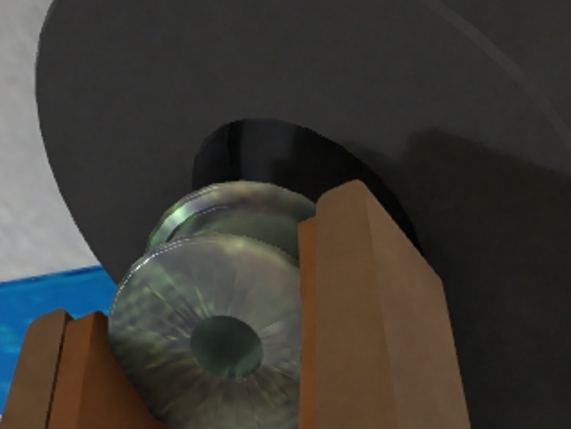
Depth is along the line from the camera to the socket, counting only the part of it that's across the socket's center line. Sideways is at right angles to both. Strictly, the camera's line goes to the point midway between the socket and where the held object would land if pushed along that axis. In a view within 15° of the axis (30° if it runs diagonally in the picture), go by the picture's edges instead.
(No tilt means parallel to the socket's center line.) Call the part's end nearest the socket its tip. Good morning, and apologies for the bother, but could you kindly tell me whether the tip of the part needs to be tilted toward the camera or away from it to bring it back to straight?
Toward
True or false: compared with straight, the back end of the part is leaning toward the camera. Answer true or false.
true
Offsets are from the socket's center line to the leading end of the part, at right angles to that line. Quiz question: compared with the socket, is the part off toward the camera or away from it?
Toward it
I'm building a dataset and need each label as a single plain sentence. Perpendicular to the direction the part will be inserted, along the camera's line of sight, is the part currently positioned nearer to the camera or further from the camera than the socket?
It is positioned nearer to the camera.
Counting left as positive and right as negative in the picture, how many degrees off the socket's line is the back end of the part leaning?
-8°
